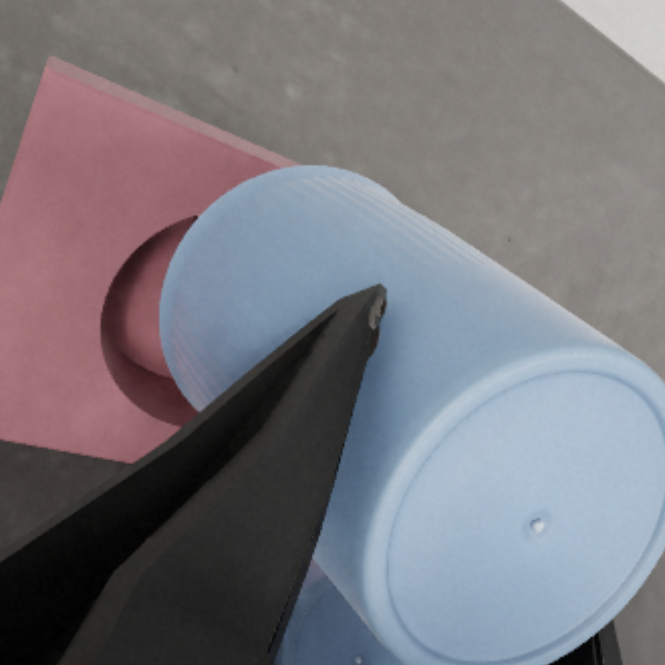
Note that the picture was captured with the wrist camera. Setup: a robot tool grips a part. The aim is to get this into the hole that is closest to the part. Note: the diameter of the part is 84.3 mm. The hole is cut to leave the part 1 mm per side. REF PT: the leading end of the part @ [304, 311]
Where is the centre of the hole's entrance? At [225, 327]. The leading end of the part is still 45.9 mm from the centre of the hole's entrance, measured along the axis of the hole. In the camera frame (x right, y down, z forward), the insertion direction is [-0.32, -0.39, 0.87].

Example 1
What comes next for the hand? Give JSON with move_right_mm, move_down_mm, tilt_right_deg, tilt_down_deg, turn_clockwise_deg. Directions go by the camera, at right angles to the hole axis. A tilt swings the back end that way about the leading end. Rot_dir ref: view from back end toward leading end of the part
{"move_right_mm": -15.4, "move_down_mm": 24.2, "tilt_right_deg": -1, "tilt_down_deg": 6, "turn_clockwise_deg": 0}
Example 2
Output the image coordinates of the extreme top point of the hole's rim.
[218, 211]
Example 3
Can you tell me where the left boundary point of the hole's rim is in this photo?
[101, 344]
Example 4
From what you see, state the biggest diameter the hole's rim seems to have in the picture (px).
241
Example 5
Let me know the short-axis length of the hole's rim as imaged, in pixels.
212
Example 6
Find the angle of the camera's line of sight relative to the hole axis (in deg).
28
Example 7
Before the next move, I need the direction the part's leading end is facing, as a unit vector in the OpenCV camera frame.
[-0.33, -0.29, 0.90]
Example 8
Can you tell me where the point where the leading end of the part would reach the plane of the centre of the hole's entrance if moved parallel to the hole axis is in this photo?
[264, 259]
